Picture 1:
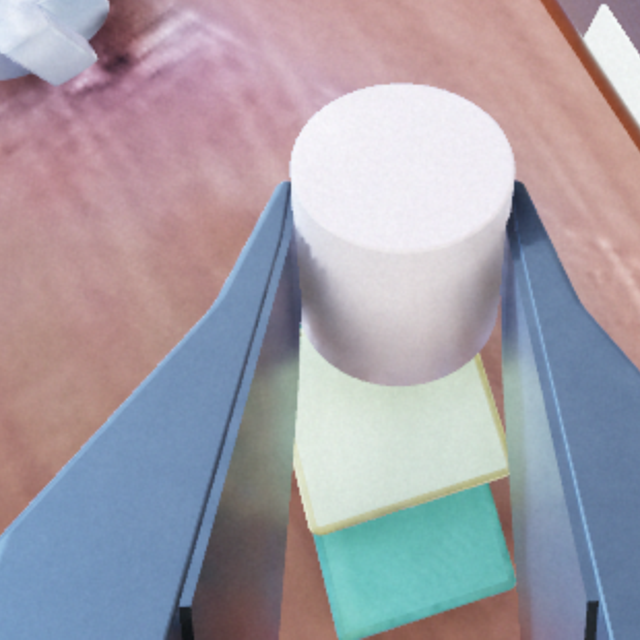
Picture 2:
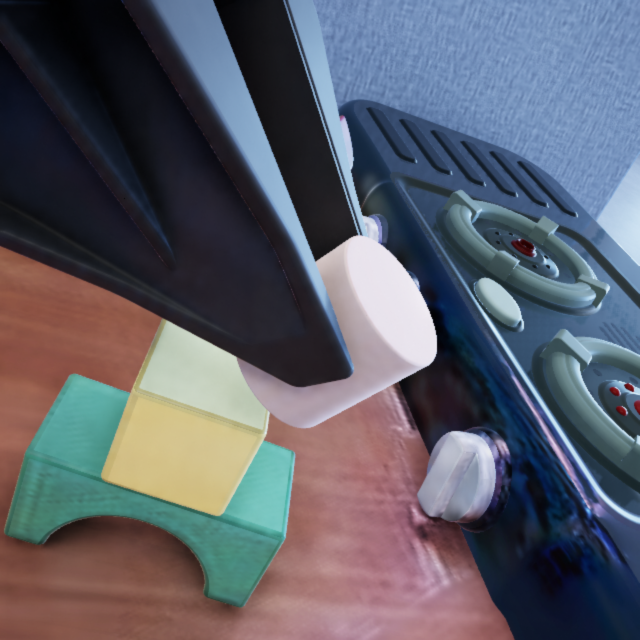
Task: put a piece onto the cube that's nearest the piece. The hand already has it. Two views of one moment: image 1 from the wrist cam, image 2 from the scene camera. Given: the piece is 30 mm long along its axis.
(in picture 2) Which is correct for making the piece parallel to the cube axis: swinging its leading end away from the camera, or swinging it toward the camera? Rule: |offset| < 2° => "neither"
Toward
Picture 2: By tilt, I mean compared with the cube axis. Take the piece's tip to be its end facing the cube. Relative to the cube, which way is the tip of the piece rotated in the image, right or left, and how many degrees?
Left, 26 degrees
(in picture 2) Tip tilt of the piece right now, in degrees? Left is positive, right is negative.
+26°
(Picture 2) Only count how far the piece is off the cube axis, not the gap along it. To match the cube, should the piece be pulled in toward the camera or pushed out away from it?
Pushed out
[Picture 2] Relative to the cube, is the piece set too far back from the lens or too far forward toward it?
Too far forward toward the lens, 3 mm.
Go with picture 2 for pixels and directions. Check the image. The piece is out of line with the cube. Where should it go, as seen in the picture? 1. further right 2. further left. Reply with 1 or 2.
2
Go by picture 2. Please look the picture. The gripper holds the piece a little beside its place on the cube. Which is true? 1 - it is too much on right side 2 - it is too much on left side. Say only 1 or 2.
1
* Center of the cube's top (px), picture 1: [387, 406]
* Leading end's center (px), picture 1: [398, 300]
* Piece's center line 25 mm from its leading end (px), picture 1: [402, 186]
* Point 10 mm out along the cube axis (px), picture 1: [389, 400]
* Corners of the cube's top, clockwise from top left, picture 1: [259, 340], [457, 279], [518, 472], [312, 542]
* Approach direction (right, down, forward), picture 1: [-0.08, 0.35, 0.93]
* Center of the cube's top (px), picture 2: [212, 367]
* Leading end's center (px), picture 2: [282, 366]
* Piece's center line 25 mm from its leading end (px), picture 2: [374, 310]
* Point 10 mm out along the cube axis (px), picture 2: [227, 333]
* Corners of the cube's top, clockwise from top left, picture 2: [164, 307], [280, 349], [268, 436], [131, 390]
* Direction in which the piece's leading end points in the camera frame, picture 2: [-0.74, 0.47, 0.48]
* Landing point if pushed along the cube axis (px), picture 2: [264, 401]
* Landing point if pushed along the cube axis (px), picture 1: [396, 311]
